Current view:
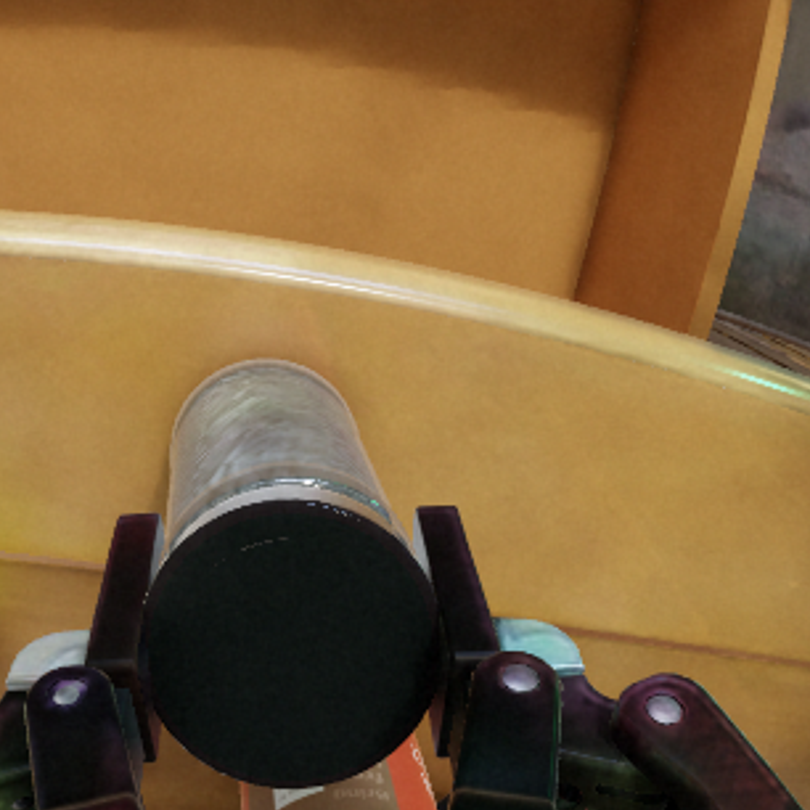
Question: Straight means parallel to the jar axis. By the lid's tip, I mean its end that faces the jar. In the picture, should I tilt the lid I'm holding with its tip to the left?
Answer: Yes

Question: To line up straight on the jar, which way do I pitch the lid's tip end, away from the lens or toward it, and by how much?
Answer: Toward the lens, 16°

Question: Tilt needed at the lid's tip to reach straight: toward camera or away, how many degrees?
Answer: Toward, 16°
